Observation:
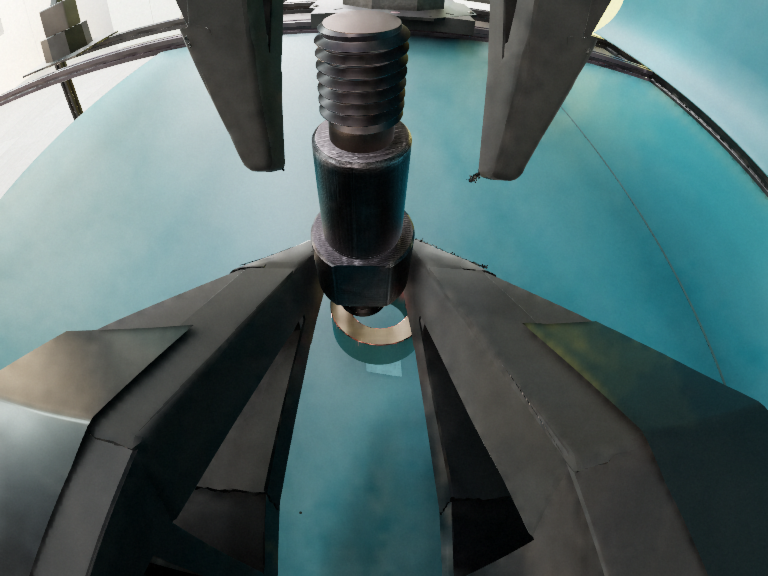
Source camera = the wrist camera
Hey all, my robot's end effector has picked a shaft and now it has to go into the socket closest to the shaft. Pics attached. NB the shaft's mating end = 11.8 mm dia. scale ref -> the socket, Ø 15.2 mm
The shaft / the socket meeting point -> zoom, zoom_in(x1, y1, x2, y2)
zoom_in(180, 140, 440, 400)
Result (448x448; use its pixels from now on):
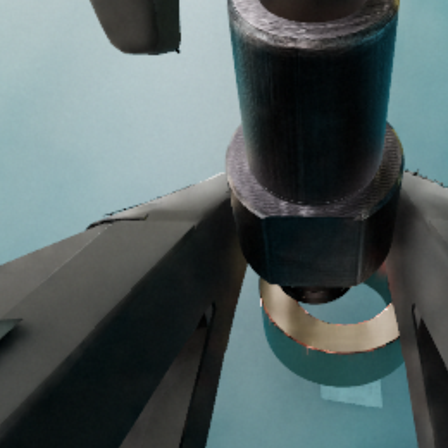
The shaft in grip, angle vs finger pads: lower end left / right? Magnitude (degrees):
0°
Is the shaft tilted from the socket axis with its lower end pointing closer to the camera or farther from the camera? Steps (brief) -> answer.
If it were straight, the shaft would be seen about 37° from end-on
It's seen about 30° from end-on
Its rear end leans 37 - 30 = 7° closer to the camera, so its lower end points farther from the camera
Final answer: farther
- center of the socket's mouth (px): [343, 280]
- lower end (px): [314, 272]
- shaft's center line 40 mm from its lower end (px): [311, 62]
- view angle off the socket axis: 36°
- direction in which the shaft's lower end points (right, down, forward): [-0.04, 0.52, 0.85]
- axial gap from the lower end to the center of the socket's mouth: 2.0 mm
